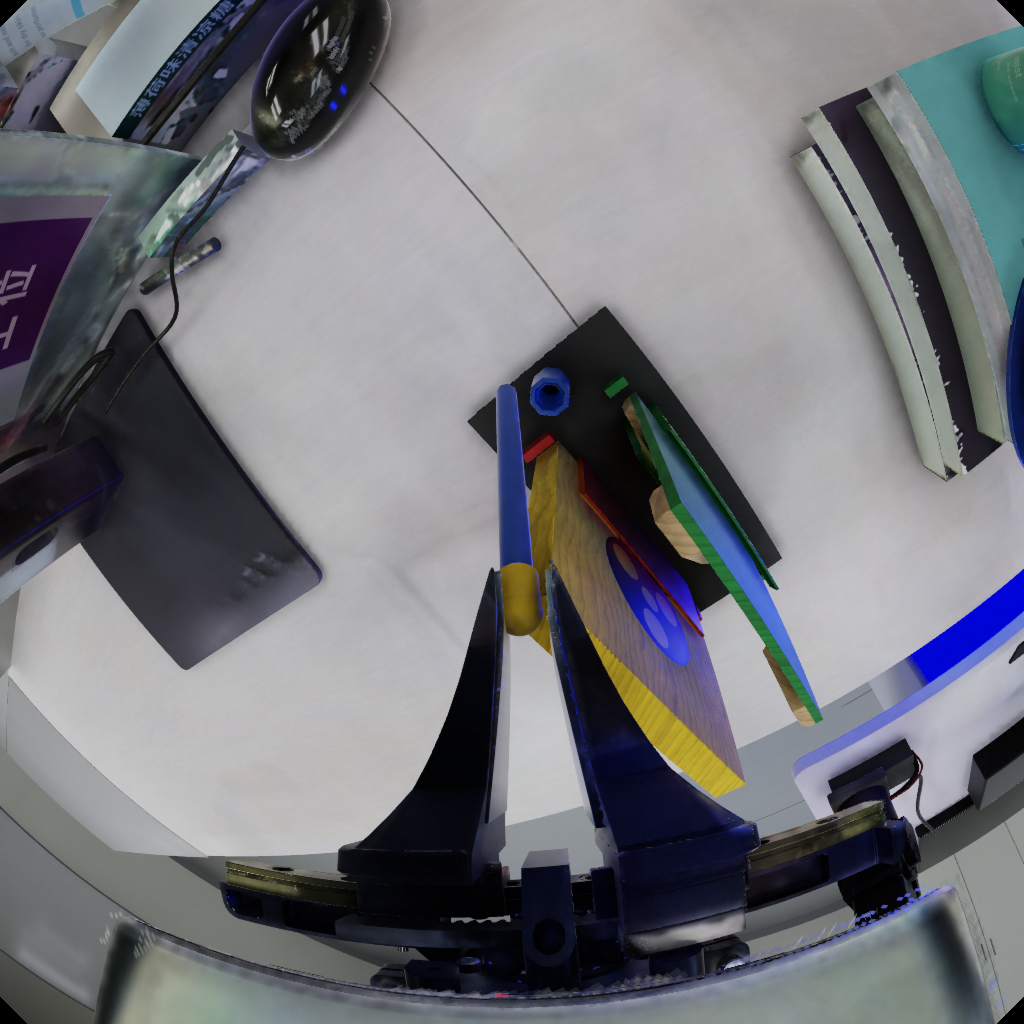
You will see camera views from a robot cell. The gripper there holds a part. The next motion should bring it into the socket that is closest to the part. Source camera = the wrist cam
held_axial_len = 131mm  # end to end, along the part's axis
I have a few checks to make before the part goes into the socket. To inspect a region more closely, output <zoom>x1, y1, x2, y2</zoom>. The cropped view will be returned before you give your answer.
<zoom>430, 270, 630, 470</zoom>
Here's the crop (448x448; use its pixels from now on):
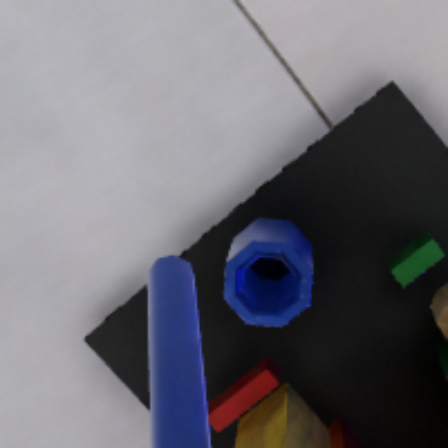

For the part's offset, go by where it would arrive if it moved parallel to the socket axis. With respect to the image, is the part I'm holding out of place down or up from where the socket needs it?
up

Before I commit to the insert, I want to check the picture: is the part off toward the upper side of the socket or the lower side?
It's off toward the upper side in the picture.

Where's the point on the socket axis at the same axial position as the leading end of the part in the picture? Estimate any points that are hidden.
[267, 285]

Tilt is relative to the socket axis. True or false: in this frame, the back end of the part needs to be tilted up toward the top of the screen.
True

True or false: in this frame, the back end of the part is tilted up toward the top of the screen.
False

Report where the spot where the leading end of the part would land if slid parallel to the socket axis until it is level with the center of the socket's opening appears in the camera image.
[171, 268]

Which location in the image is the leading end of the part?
[170, 269]

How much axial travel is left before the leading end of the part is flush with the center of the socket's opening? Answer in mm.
Hard to tell from nearly end-on: probably 0 to 13 mm. A side view would settle it.

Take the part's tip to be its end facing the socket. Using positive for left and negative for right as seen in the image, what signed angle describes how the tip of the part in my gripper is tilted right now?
7.9°

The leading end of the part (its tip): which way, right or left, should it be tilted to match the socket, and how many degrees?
Right, 7.9°

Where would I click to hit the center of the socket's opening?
[267, 284]

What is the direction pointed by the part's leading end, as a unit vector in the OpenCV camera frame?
[-0.04, -0.66, 0.75]

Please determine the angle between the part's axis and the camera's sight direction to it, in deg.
27.2°
